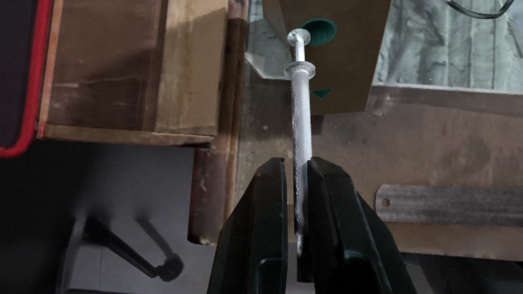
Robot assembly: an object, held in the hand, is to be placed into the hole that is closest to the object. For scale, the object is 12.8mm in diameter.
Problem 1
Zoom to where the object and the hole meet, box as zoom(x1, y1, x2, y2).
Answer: zoom(230, 10, 360, 140)
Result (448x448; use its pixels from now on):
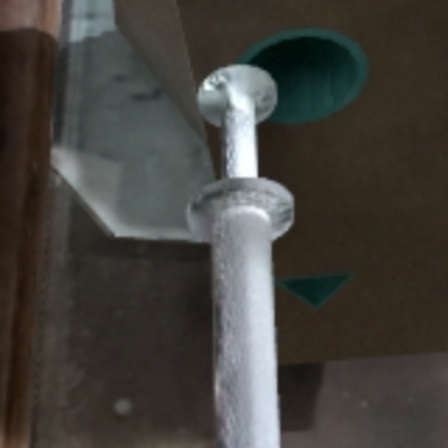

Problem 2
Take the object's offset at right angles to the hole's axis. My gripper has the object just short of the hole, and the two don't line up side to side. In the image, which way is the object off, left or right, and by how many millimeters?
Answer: Left, 7.8 mm

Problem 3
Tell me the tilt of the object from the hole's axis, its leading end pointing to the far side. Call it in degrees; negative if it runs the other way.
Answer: 0.8

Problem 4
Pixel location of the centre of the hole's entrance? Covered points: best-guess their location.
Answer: (298, 79)

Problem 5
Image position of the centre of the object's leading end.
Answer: (237, 93)

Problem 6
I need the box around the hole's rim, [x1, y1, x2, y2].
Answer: [240, 37, 357, 116]

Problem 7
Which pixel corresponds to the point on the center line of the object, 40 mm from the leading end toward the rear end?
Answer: (244, 379)

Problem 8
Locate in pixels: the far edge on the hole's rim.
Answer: (297, 117)

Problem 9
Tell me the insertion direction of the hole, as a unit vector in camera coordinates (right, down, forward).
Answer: [0.02, -0.95, 0.31]

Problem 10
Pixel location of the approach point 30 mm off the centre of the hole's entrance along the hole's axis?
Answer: (308, 289)

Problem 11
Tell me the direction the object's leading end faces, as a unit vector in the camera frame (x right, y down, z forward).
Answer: [0.02, -0.95, 0.33]

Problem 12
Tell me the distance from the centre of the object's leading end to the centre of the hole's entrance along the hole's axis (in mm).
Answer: 1.5 mm

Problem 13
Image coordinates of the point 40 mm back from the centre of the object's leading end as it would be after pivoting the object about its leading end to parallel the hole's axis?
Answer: (244, 381)

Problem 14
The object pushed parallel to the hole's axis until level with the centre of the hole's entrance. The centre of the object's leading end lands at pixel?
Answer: (236, 83)

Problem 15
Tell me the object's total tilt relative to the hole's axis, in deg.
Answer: 0.9°
